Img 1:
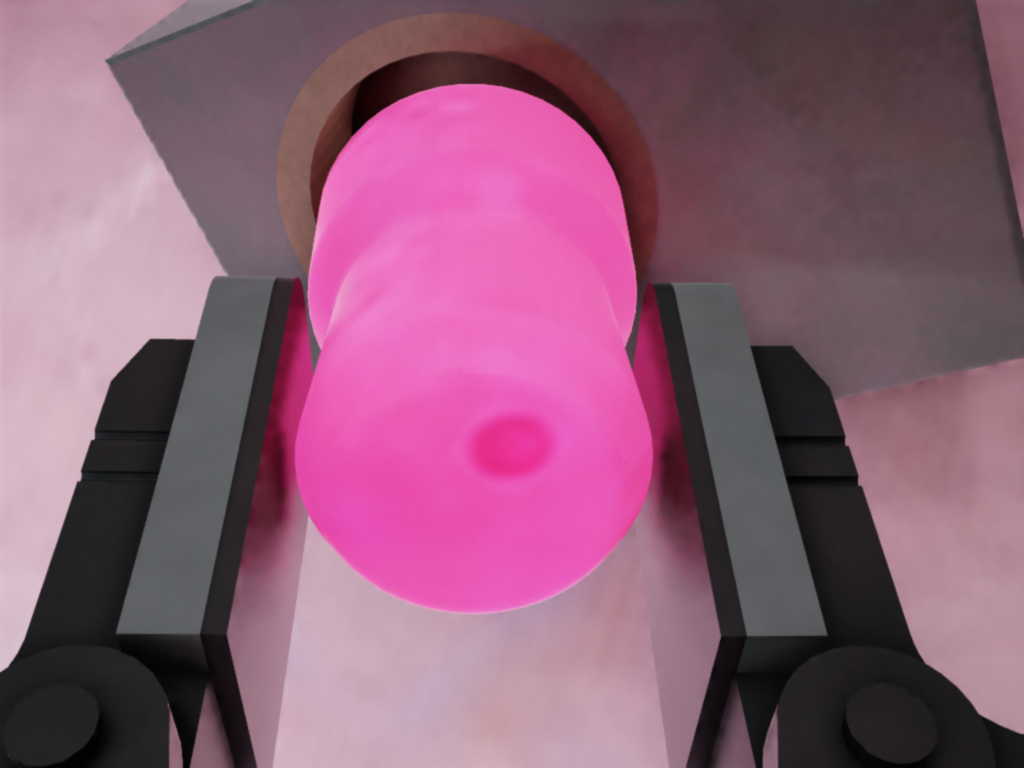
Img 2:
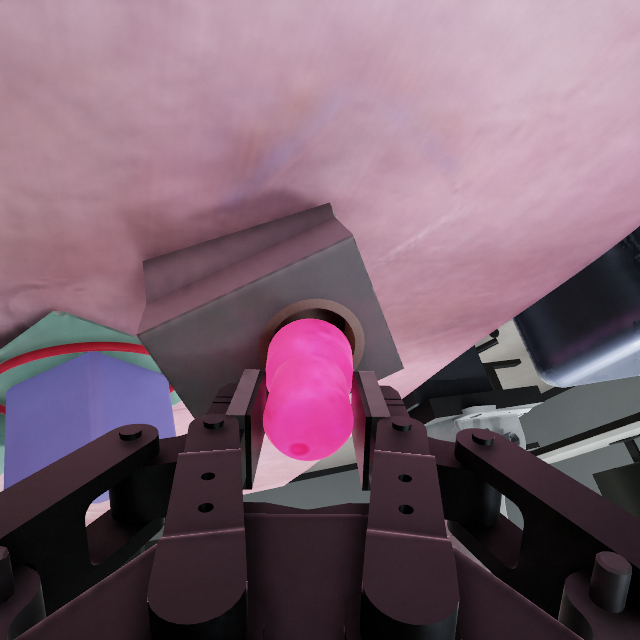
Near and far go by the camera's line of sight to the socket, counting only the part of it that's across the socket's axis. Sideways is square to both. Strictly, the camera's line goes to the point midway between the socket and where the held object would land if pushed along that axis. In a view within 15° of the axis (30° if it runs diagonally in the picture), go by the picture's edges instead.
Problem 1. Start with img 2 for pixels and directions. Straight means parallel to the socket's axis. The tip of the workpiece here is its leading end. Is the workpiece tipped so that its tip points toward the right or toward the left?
Its tip points toward the right.
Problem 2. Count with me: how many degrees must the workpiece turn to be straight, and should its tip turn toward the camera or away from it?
4 degrees, toward the camera.
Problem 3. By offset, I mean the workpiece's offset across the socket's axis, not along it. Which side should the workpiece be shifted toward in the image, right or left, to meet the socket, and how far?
Right, 1.8 mm
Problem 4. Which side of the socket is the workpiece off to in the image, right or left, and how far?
Left, 1.8 mm
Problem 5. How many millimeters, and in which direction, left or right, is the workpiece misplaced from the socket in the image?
1.8 mm, left
